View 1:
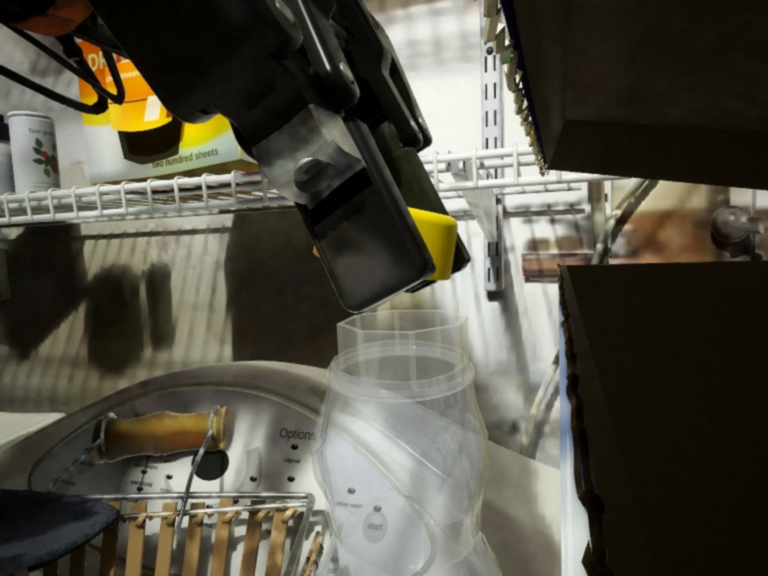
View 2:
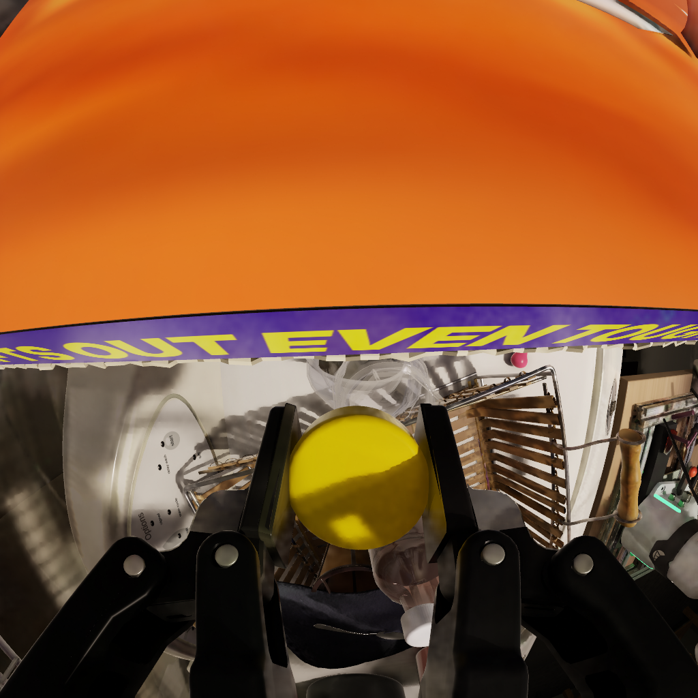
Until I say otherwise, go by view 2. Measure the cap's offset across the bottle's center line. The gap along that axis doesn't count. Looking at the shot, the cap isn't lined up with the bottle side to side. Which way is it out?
Left
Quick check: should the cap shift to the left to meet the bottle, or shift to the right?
It should shift to the right.
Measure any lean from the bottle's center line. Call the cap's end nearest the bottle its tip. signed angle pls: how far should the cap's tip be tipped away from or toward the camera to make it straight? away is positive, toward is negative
-12.7°
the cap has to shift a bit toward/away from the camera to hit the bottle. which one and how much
toward, 5.9 mm
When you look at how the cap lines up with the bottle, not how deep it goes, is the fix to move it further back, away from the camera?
No
